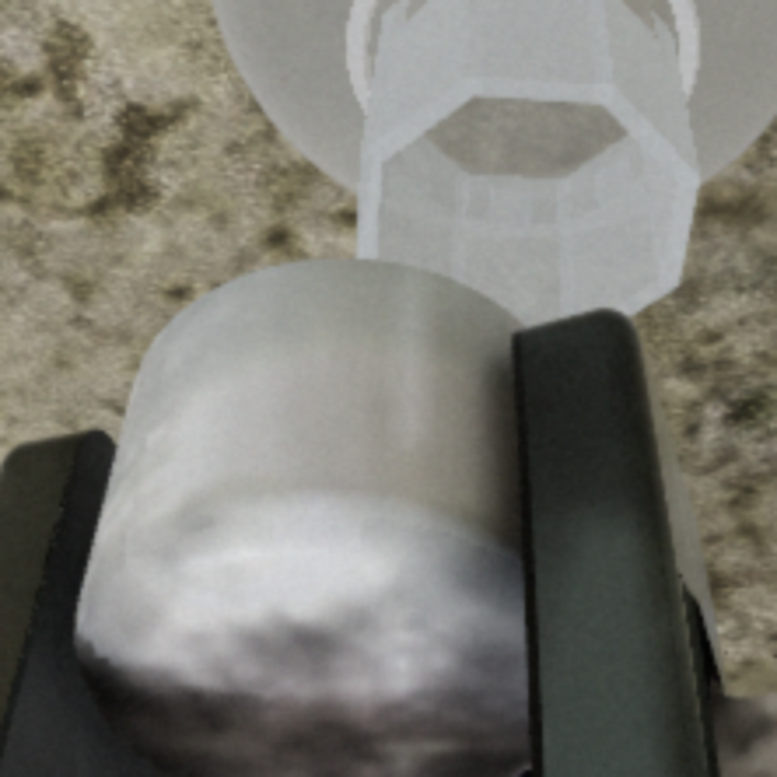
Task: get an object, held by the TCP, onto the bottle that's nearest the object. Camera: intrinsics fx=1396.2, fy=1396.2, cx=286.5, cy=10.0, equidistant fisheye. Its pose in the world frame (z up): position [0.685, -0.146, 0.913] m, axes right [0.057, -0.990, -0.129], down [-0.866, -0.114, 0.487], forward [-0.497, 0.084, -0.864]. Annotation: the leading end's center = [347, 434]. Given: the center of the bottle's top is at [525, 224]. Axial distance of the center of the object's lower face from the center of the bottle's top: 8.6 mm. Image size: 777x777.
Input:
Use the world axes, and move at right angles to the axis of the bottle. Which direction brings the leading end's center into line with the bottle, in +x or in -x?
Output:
+x

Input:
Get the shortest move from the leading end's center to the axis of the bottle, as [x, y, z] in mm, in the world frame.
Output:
[12.3, -9.7, 0.0]

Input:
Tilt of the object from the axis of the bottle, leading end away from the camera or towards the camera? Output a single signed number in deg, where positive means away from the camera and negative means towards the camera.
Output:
3.9

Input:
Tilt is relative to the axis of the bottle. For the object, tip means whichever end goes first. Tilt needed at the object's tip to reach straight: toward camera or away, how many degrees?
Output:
Toward, 3.9°

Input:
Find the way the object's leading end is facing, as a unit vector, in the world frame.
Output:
[-0.07, 0.05, -1.00]

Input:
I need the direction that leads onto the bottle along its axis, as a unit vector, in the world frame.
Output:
[0.00, 0.00, -1.00]

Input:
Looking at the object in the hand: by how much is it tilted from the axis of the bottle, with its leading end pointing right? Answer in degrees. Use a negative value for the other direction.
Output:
-3.2

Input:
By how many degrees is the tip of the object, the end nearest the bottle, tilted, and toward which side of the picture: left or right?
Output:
3.2° to the left

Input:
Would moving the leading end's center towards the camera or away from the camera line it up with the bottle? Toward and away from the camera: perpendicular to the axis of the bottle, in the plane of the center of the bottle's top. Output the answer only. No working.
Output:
towards

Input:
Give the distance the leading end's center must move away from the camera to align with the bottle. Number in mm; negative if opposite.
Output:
-12

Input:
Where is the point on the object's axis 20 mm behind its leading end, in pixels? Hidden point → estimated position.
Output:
[332, 676]

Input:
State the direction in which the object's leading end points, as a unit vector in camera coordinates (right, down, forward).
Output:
[0.07, -0.43, 0.90]

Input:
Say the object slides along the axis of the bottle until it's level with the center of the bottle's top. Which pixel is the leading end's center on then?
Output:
[359, 345]

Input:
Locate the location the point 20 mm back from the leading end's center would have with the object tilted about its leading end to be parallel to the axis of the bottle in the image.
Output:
[311, 689]

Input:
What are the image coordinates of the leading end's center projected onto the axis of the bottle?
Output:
[526, 313]
